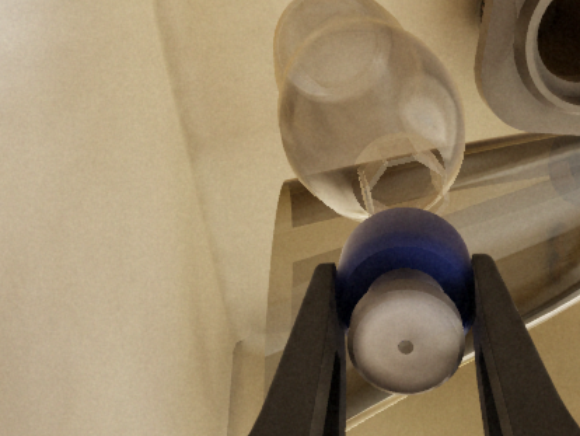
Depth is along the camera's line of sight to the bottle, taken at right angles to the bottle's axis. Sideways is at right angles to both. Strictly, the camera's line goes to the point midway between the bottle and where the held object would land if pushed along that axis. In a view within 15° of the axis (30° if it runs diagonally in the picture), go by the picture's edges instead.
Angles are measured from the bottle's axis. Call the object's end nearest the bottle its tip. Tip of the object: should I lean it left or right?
Left.

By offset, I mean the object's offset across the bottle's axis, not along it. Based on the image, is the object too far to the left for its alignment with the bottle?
Yes

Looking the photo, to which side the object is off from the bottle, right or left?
Left

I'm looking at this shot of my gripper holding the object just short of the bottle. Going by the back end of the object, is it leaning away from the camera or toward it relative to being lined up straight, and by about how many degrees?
Toward the camera, 12°

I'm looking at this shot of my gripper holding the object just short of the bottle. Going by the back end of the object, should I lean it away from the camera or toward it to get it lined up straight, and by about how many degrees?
Away from the camera, 12°

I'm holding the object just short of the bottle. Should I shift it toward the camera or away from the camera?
I should shift it toward the camera.
